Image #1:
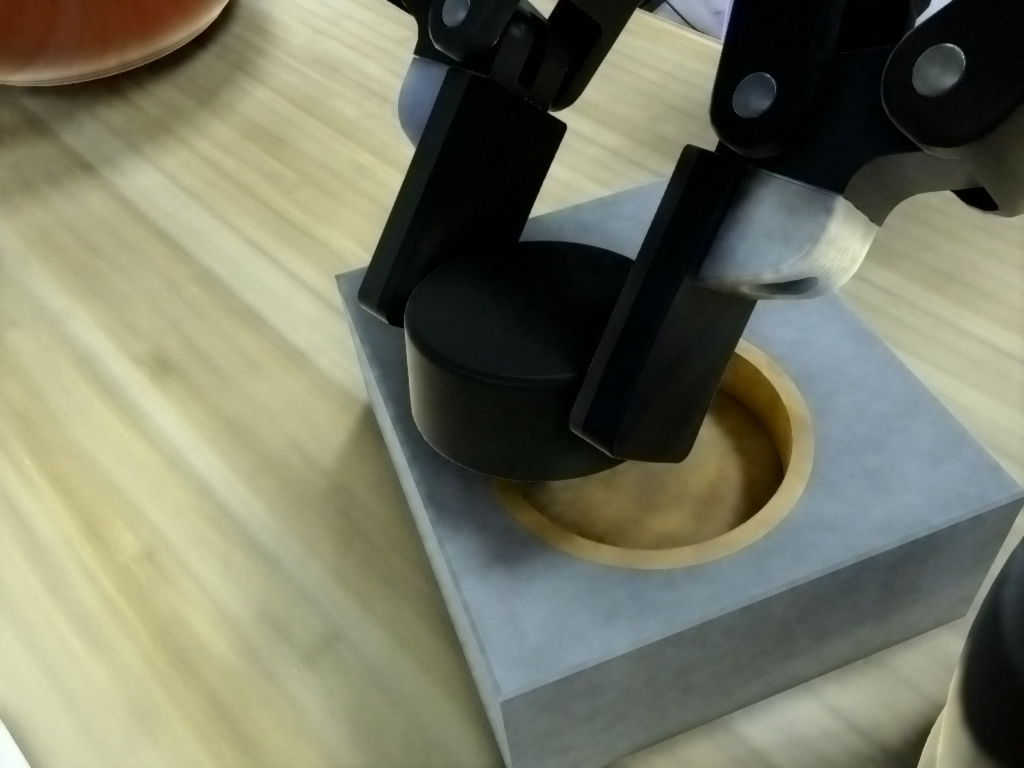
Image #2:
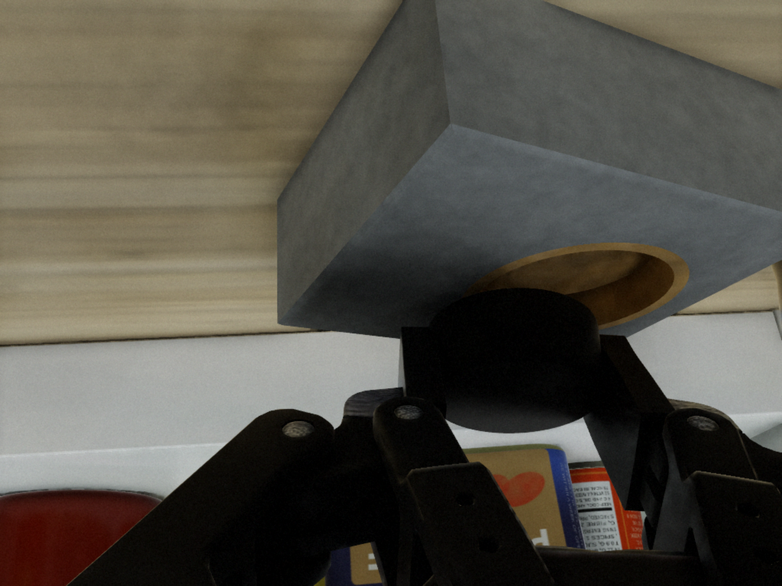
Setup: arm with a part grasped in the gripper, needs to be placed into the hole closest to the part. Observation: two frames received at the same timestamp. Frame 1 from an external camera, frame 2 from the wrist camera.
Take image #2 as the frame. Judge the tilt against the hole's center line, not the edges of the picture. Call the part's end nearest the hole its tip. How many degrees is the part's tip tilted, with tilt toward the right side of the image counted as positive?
3°
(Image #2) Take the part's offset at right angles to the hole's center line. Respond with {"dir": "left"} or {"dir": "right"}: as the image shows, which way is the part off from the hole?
{"dir": "left"}
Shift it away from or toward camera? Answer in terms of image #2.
Toward
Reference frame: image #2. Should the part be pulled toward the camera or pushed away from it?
pulled
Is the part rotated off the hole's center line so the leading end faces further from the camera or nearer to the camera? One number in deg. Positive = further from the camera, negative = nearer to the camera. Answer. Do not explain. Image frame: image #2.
10
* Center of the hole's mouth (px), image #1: [643, 426]
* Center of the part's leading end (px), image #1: [540, 395]
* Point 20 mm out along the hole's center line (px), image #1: [645, 331]
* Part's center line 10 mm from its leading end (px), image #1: [539, 340]
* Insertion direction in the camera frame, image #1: [0.08, 0.68, 0.73]
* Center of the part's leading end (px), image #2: [510, 334]
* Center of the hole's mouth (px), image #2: [571, 296]
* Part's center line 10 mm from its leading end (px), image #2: [513, 373]
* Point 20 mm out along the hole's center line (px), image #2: [587, 382]
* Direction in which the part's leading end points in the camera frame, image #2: [0.02, -0.83, 0.56]
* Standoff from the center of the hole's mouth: 5 mm
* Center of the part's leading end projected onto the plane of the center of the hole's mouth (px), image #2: [507, 314]
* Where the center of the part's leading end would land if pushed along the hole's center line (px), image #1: [542, 417]
